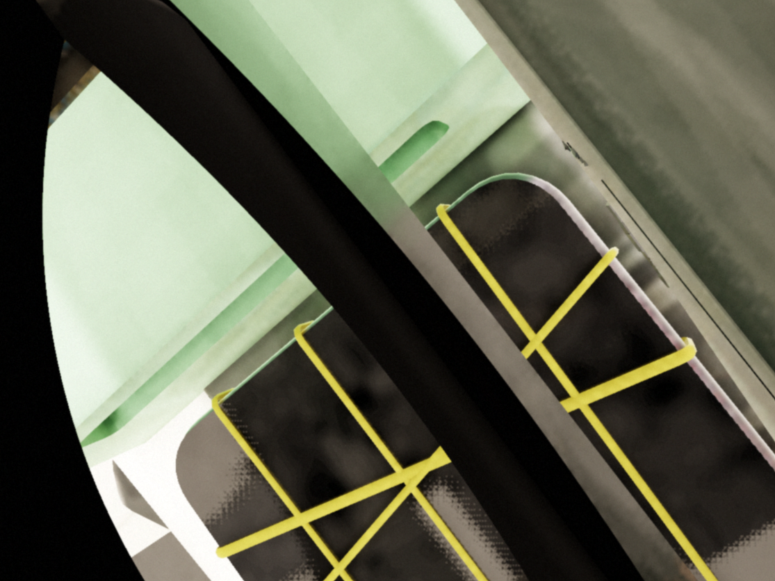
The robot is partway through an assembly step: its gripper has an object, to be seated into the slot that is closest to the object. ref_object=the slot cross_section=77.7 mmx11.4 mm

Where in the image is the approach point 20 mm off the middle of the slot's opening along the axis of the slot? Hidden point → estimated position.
(329, 406)

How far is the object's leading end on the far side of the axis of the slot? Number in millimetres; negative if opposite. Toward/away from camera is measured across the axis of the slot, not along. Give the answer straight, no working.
0.2

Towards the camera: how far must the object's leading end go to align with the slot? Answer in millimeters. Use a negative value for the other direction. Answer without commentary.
0.2

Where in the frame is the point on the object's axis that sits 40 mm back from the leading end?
(487, 526)

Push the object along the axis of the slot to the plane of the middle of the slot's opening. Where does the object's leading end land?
(292, 268)

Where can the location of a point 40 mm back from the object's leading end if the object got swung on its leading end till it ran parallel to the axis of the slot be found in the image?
(488, 524)

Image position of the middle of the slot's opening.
(249, 299)

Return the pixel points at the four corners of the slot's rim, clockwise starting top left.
(68, 453), (431, 117), (453, 127), (115, 433)

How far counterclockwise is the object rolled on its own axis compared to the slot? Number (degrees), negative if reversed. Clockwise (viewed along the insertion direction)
-1

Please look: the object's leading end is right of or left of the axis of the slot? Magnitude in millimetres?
Right, 8.0 mm

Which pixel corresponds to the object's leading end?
(323, 307)

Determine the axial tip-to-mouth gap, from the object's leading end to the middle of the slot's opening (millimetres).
7.6 mm

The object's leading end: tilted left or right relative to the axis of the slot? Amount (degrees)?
0°

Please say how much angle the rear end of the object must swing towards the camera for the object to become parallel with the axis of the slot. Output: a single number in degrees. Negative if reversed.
0
